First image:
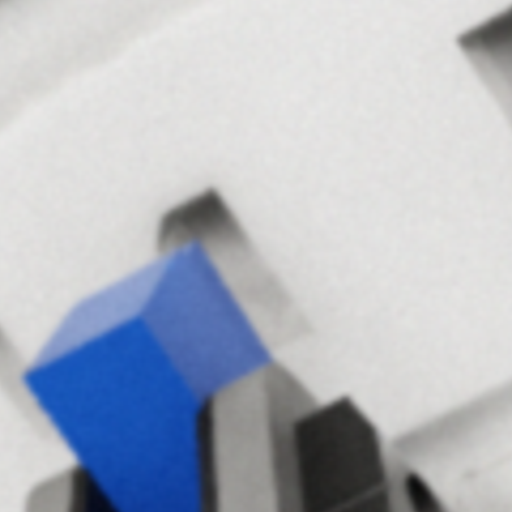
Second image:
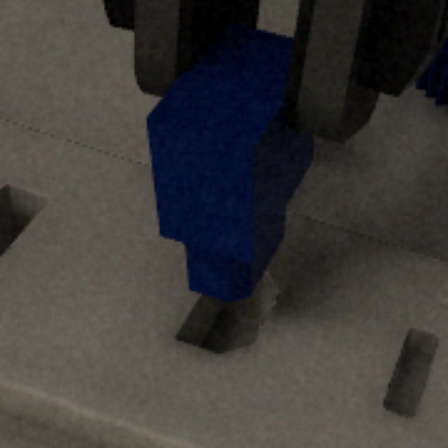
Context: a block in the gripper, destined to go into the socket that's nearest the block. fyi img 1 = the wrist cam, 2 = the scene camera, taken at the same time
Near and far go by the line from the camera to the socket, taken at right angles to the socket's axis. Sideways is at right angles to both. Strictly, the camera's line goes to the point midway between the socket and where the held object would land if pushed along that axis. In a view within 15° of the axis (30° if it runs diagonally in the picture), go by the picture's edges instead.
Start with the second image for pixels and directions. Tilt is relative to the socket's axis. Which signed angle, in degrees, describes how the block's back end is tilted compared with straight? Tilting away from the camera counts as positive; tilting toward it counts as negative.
-2°
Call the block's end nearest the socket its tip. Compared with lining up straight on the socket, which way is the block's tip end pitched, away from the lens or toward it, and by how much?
Away from the lens, 2°
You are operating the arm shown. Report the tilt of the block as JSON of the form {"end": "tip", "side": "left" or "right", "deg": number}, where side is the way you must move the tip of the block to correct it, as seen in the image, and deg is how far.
{"end": "tip", "side": "left", "deg": 4}
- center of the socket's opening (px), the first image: (225, 283)
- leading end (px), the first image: (208, 328)
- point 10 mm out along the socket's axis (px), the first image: (204, 327)
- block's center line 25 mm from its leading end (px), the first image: (152, 444)
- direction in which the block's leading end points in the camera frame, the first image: [0.15, -0.27, 0.95]
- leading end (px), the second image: (240, 257)
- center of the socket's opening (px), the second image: (233, 305)
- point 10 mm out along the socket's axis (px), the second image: (237, 252)
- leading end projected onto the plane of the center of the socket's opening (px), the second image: (236, 303)
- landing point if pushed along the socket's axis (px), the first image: (225, 289)
